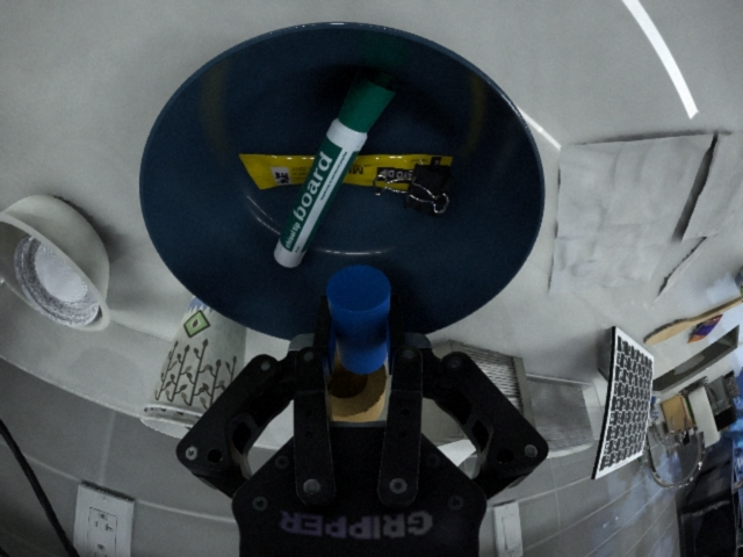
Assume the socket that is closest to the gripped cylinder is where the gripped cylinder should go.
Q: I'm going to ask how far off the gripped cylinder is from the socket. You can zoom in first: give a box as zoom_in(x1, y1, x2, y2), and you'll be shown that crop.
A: zoom_in(250, 270, 440, 460)
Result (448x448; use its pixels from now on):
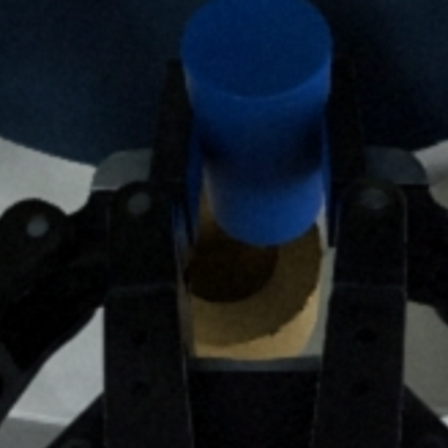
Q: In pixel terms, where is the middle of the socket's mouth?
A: (223, 251)
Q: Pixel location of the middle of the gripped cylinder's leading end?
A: (265, 195)
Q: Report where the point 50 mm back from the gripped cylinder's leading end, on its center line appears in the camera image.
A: (257, 72)
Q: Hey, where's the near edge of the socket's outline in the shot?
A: (230, 303)
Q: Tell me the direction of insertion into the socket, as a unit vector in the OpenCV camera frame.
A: [0.00, 0.63, 0.78]
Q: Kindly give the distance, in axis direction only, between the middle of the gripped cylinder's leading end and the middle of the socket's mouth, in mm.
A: 28 mm
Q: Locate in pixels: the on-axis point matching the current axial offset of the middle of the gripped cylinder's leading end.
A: (215, 212)
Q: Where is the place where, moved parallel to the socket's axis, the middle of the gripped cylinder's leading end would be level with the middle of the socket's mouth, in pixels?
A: (268, 236)
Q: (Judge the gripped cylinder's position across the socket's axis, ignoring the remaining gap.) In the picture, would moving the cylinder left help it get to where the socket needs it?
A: Yes
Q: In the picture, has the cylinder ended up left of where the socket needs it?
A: No
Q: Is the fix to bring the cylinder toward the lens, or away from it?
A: Toward the lens, 3 mm.
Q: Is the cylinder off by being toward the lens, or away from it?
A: Away from the lens, 3 mm.
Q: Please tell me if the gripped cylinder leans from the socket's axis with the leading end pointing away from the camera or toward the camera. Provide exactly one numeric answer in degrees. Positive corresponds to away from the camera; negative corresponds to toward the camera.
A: -4
